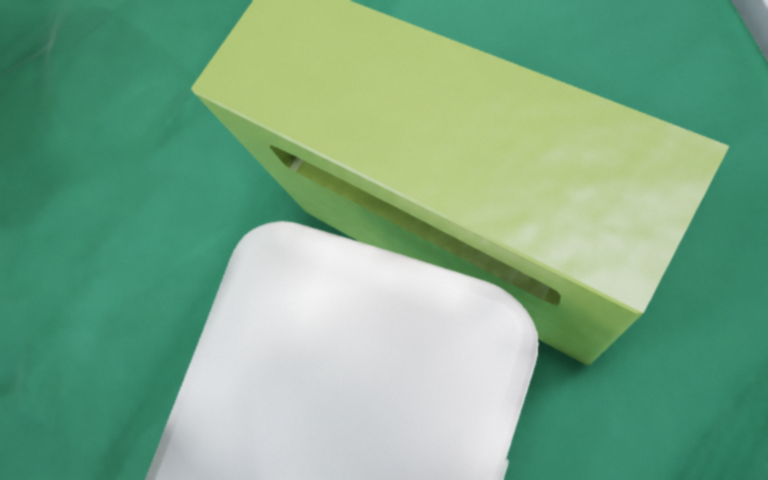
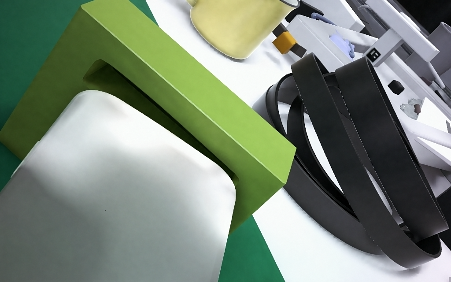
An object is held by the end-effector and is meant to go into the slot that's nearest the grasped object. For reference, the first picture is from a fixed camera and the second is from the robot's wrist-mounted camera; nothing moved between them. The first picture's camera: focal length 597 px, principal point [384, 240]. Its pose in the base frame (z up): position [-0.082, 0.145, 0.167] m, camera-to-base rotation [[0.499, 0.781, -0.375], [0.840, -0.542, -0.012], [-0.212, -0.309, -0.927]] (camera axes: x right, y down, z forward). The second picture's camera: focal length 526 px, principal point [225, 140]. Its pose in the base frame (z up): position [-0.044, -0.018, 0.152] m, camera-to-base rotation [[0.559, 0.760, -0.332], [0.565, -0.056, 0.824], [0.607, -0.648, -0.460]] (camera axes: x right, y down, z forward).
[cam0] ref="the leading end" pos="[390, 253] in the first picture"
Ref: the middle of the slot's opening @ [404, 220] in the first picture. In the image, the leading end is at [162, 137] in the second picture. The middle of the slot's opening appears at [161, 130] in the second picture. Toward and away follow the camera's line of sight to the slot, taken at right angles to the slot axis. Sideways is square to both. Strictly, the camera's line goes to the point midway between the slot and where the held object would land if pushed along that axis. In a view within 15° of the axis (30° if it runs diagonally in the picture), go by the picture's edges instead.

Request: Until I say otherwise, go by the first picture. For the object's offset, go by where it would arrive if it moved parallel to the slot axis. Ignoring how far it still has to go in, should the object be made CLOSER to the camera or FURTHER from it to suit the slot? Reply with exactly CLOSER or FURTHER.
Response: FURTHER

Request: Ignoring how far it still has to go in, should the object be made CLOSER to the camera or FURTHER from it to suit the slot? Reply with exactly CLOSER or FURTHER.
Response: FURTHER

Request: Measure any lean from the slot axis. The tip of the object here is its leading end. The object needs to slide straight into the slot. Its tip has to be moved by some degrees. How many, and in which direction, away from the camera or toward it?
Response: 2 degrees, away from the camera.

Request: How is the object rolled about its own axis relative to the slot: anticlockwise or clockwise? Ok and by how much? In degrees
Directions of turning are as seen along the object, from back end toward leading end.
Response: 2 degrees anticlockwise

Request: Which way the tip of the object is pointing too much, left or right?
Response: It points too much to the left.

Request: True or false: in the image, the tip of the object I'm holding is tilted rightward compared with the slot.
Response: False
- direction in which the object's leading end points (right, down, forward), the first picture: [0.33, -0.94, 0.14]
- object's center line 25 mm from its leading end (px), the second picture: [145, 176]
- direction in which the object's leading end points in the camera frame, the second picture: [0.15, -0.57, 0.80]
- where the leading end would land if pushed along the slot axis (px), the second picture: [169, 129]
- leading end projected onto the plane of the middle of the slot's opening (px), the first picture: [410, 220]

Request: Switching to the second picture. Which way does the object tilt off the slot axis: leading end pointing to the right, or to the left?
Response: left

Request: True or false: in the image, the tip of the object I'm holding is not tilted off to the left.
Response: False
